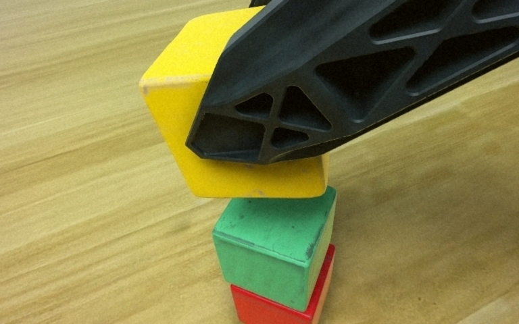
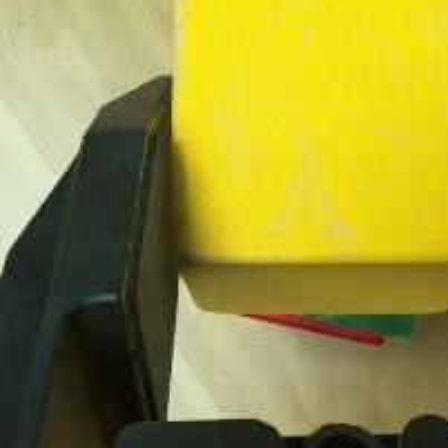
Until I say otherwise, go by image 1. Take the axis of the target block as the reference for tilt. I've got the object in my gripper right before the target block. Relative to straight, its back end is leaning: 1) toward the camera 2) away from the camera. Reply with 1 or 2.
2
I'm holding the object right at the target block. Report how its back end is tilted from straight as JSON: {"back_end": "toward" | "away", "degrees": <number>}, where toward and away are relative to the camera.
{"back_end": "away", "degrees": 3}
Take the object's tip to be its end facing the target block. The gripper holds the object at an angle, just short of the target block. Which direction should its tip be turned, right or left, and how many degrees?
Left, 8 degrees
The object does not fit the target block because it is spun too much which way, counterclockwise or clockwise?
counterclockwise
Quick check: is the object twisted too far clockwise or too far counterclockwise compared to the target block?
counterclockwise
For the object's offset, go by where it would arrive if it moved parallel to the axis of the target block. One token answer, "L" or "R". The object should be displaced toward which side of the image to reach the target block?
R
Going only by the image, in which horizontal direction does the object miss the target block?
Leftward
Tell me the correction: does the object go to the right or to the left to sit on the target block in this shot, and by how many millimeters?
To the right, 2.1 millimeters
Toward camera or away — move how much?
4.6 mm away from the camera.
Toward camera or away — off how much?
4.6 mm toward the camera.
